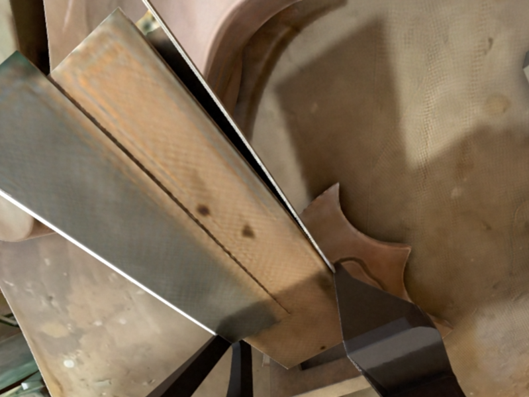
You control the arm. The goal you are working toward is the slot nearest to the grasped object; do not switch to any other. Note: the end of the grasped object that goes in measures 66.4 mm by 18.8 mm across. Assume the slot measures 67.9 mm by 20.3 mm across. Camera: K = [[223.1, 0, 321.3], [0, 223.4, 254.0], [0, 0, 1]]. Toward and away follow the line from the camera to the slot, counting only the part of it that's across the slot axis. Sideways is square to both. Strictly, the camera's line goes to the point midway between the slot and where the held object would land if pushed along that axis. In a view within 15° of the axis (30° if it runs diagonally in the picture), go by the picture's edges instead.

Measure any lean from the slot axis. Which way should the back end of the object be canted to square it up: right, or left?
It should be canted right.

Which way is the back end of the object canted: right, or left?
It's canted left.

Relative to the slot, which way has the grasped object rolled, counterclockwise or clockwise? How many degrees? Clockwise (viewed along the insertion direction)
counterclockwise, 1°

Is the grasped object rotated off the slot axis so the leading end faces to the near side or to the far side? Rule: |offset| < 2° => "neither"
near side

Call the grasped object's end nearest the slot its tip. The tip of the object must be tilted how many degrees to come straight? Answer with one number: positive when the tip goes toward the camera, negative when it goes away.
-9°
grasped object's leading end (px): [324, 338]
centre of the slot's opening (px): [337, 344]
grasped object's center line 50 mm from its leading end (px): [279, 294]
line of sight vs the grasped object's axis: 41°
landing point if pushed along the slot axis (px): [331, 350]
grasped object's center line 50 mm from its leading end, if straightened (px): [300, 293]
